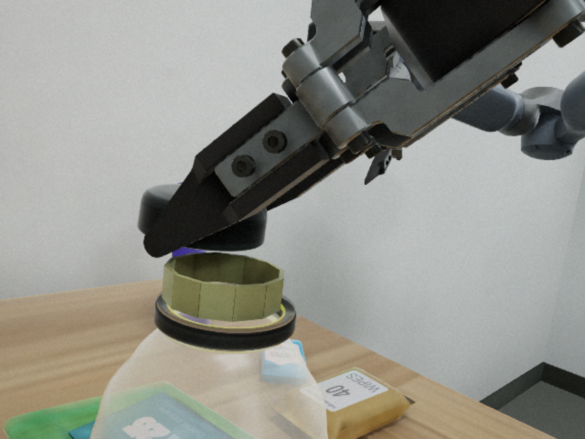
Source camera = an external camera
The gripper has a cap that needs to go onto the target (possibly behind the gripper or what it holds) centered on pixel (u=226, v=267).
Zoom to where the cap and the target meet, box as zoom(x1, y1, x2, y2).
zoom(90, 120, 370, 400)
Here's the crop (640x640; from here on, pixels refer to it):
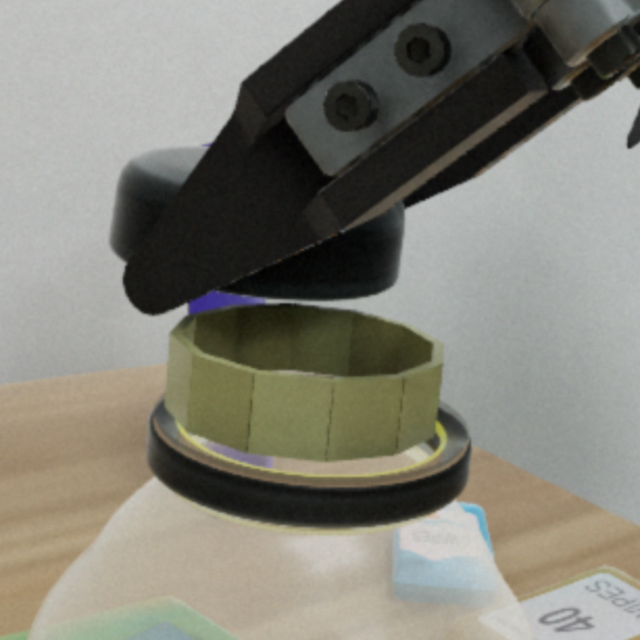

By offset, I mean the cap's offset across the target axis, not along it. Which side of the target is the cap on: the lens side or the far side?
the far side

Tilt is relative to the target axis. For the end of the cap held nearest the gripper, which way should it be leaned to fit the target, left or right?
left

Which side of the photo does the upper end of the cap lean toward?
The right.

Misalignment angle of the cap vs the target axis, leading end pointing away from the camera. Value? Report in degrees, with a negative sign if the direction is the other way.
1.4
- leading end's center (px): (256, 260)
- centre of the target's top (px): (311, 338)
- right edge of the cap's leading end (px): (397, 278)
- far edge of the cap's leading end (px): (262, 230)
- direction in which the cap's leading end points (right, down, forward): [-0.16, 0.97, 0.18]
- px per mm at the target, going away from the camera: 2.1
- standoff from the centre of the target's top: 5.3 mm
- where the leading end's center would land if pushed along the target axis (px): (253, 296)
